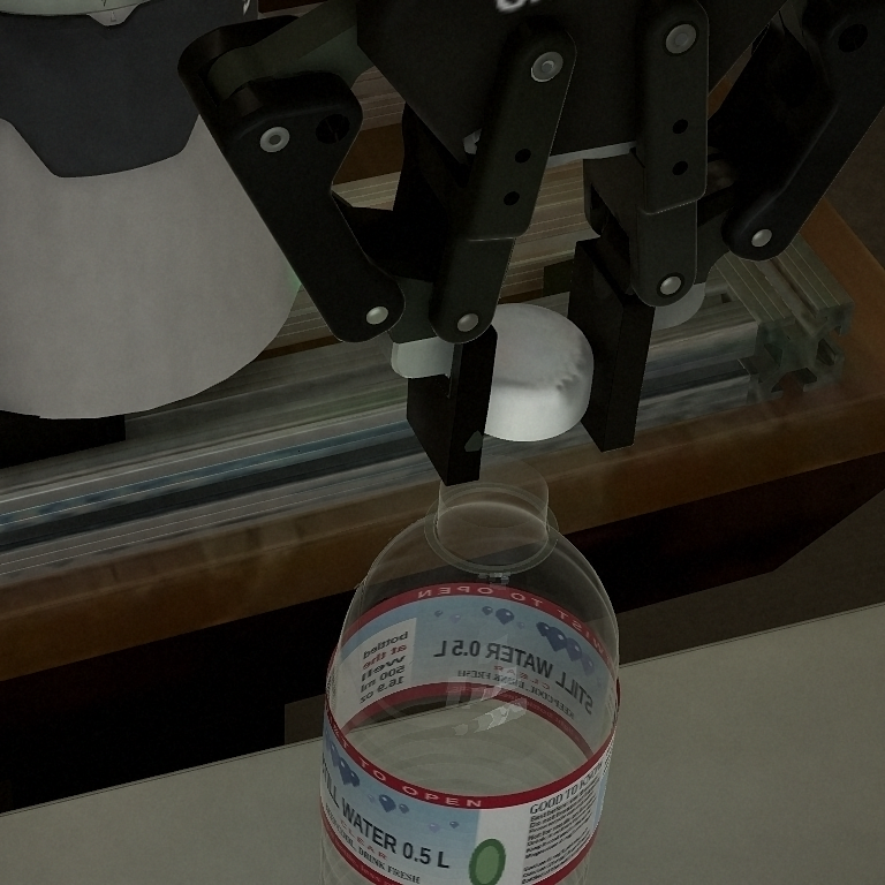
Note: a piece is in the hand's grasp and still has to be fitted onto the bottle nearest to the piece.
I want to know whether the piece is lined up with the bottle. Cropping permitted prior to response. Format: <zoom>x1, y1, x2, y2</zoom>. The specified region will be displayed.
<zoom>360, 240, 750, 630</zoom>
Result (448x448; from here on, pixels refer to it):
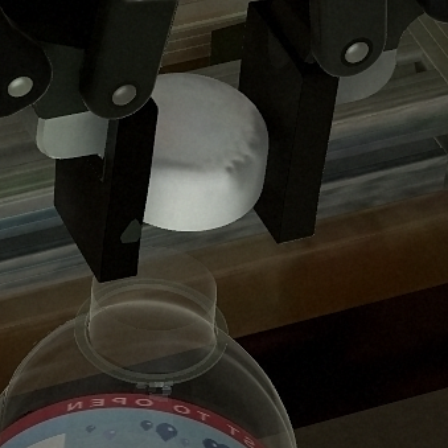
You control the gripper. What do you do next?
Tilt the piece's rear end 3.0° left and 4.7° farther from the camera, pivoting on its leading end. Shift the piece 3.0 mm left and 4.8 mm farther from the camera. Then slide it straight on.
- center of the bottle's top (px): (154, 287)
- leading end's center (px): (180, 173)
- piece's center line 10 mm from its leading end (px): (187, 131)
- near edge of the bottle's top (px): (150, 330)
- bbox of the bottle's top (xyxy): [91, 246, 217, 330]
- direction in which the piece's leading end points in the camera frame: [-0.09, 0.69, 0.72]
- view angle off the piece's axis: 45.6°
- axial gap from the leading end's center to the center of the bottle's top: 31.0 mm
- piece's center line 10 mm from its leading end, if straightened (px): (184, 128)
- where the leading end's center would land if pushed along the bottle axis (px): (169, 307)
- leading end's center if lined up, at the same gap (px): (164, 154)
